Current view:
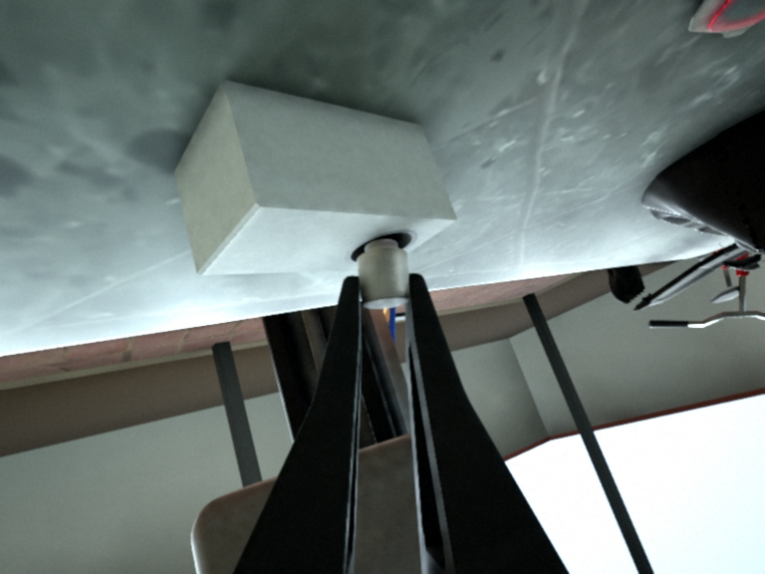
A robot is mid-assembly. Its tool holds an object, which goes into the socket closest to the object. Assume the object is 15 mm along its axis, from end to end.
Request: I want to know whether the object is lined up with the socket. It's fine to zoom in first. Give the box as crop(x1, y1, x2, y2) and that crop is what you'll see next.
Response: crop(300, 180, 440, 320)
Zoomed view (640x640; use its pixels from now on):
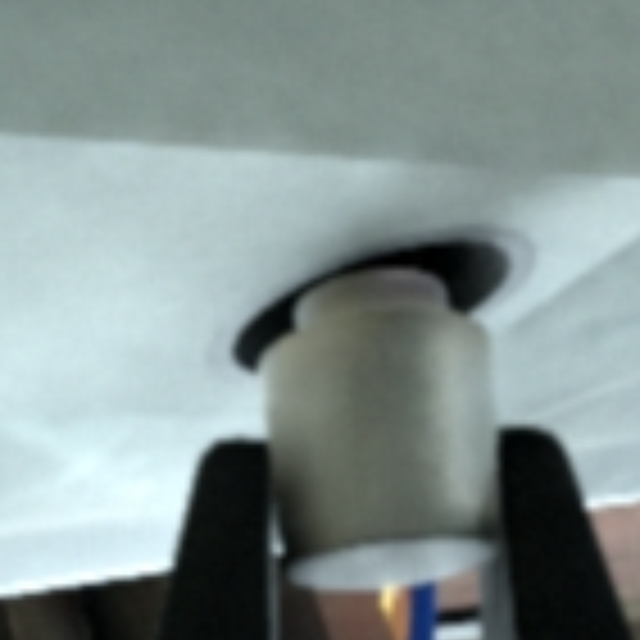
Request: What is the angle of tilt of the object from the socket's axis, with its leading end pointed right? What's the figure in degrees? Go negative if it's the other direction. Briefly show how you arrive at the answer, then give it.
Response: Leading end at (369, 293)
10 mm back along its center line: (391, 476)
If it were straight, that would be at (428, 468)
The difference has a component of 37.9 px left
At about 19.44 px/mm, that's 37.9 / 19.44 = 1.9 mm
Its tail end leans asin(1.9 / 10) = 11° that way, so its leading end points right
Answer: +11
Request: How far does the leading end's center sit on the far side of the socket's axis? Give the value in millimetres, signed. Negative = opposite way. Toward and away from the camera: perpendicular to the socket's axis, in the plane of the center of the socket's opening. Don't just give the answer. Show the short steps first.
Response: Leading end at (369, 293), socket at (371, 311)
Gap along the axis ≈ 1.3 mm
Pushed straight in, it lands at (362, 271)
Its miss has a component of 41.2 px towards the camera
Scale that way ≈ 6.39 px/mm
Offset = 41.2 / 6.39 = 6.4 mm
Answer: -6.4
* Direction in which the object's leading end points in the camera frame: [-0.11, -0.96, 0.26]
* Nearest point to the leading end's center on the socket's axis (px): (379, 332)
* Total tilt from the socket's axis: 11°
